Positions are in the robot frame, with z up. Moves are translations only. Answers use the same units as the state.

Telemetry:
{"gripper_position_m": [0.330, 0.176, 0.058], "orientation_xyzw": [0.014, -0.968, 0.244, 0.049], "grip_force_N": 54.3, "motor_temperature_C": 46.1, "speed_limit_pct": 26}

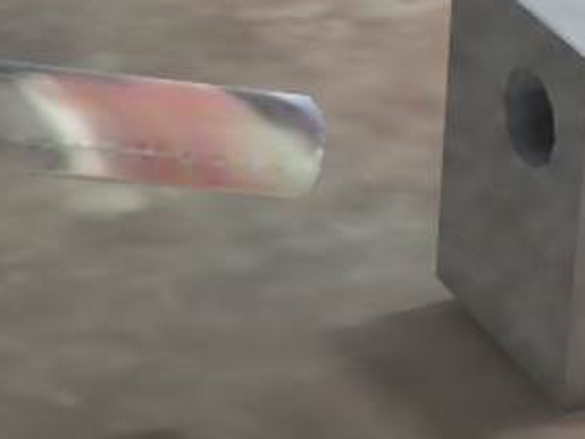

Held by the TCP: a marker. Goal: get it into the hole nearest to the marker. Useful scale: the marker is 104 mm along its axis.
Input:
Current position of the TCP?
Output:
[0.330, 0.176, 0.058]
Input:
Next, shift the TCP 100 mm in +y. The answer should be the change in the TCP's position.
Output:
[0.000, 0.100, 0.000]
